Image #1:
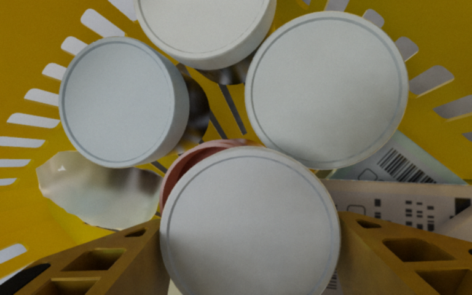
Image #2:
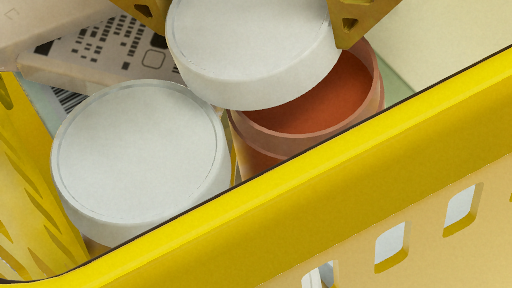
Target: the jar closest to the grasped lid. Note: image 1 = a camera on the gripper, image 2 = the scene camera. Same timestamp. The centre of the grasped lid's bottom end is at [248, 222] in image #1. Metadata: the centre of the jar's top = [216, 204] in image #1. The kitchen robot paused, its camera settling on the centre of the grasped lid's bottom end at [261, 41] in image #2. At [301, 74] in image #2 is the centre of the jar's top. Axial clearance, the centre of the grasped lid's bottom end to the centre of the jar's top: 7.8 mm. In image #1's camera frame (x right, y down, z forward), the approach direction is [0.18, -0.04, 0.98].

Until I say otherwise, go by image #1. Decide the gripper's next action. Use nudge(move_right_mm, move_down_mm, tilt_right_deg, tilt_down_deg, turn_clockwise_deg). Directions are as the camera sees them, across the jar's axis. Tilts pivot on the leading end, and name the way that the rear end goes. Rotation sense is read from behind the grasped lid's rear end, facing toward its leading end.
nudge(-13.8, -3.7, -8, 0, 0)

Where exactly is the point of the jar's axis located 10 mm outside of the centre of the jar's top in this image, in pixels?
[209, 212]

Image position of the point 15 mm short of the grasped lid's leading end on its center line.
[248, 239]

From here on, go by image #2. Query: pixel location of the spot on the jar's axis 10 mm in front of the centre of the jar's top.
[298, 54]

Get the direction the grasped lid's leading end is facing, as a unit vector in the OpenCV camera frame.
[0.24, 0.58, 0.78]

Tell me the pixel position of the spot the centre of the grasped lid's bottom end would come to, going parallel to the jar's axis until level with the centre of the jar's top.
[263, 56]

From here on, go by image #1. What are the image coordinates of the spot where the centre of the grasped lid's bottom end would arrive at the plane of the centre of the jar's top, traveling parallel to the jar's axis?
[251, 216]
